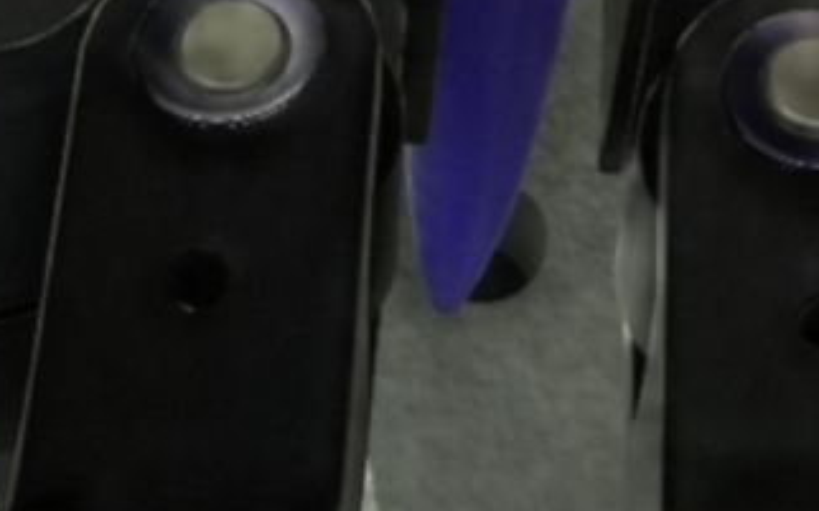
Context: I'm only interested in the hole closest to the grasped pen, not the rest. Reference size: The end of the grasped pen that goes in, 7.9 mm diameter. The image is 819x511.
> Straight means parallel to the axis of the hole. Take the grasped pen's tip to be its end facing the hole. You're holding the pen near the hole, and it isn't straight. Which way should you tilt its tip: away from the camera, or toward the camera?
away

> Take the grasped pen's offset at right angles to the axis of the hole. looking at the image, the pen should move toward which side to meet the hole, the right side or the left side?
the right side

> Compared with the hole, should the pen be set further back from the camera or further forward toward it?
Further back

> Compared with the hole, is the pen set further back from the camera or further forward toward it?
Further forward
